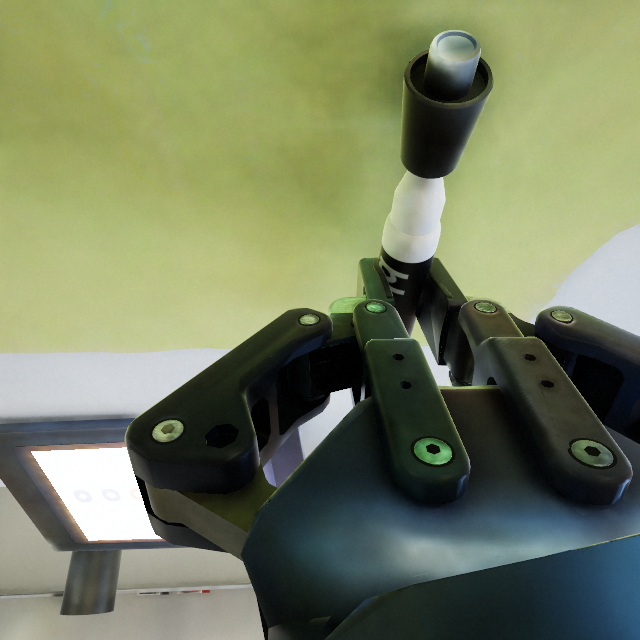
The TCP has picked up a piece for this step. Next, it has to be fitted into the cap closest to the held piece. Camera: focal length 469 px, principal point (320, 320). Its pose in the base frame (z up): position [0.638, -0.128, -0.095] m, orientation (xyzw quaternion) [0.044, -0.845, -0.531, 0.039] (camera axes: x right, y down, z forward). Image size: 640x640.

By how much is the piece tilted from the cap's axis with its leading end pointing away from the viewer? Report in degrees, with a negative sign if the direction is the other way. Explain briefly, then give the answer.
Leading end at (426, 166)
50 mm back along its center line: (398, 285)
If it were straight, that would be at (402, 264)
The difference has a component of 22.5 px toward the viewer
At about 2.41 px/mm, that's 22.5 / 2.41 = 9.3 mm
Its tail end leans asin(9.3 / 50) = 11° that way, so its leading end points away from the viewer
=> +11

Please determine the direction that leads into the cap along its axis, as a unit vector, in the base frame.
[0.15, -0.99, 0.02]

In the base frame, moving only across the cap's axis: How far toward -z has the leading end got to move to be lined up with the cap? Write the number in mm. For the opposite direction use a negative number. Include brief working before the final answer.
Move to the right ≈ 0.0 mm, along [-0.95, -0.14, 0.29]
Move away from the viewer ≈ 0.2 mm, along [-0.29, -0.06, -0.96]
z: 0.0 × 0.29 + 0.2 × -0.96 = -0.2 mm
=> +0.2

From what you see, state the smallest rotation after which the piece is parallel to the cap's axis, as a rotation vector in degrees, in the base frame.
[-10, -1, 3]

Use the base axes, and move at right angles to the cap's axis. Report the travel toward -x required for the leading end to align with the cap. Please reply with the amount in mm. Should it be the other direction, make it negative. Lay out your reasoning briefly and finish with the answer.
Move to the right ≈ 0.0 mm, along [-0.95, -0.14, 0.29]
Move away from the viewer ≈ 0.2 mm, along [-0.29, -0.06, -0.96]
x: 0.0 × -0.95 + 0.2 × -0.29 = -0.1 mm
=> +0.1
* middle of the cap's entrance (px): (429, 155)
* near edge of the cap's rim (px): (424, 177)
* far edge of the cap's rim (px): (434, 135)
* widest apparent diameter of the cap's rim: 57 px
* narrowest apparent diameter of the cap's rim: 43 px
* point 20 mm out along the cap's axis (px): (417, 205)
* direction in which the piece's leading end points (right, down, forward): [0.01, -0.58, -0.82]
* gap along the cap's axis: 3.7 mm
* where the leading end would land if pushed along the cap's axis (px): (429, 156)
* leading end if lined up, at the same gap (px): (426, 166)
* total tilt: 11°
